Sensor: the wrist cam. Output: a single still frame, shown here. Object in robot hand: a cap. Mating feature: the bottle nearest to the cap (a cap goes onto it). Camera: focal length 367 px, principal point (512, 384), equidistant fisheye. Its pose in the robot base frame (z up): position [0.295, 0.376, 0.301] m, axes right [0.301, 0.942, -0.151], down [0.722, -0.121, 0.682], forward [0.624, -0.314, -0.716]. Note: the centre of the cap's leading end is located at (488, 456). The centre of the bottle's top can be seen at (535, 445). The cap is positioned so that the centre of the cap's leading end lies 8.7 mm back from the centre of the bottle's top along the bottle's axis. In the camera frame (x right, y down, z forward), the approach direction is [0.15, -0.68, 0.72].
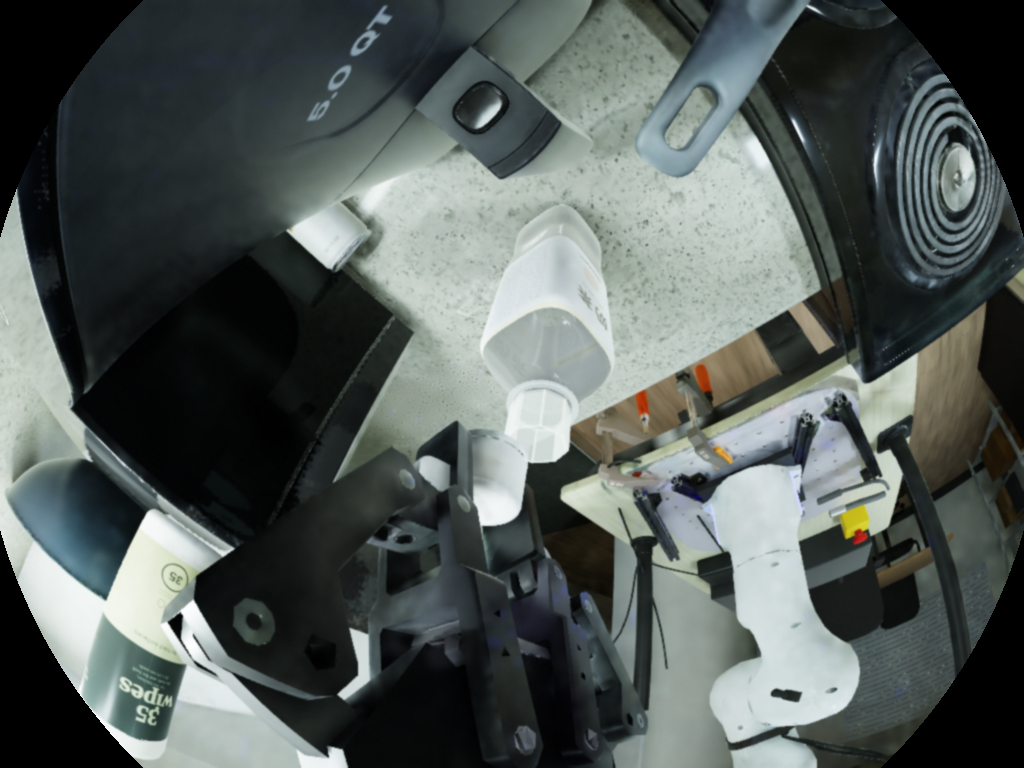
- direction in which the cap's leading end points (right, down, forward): [0.15, -0.63, 0.76]
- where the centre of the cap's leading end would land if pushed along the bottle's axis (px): (492, 438)
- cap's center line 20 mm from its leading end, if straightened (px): (477, 501)
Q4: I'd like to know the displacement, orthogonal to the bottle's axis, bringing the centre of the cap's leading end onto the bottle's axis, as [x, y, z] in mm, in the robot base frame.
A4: [6.0, 16.5, 0.0]
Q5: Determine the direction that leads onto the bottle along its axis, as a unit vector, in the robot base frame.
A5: [0.00, 0.00, -1.00]
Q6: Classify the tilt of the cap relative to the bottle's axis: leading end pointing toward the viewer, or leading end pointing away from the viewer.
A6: away
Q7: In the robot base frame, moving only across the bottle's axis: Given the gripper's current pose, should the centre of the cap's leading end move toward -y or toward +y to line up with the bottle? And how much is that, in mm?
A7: +y, 16.5 mm
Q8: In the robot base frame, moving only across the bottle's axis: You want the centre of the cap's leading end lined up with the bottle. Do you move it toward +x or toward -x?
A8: +x
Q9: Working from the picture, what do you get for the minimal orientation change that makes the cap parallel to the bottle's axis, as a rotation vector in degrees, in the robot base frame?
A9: [1, 3, 0]
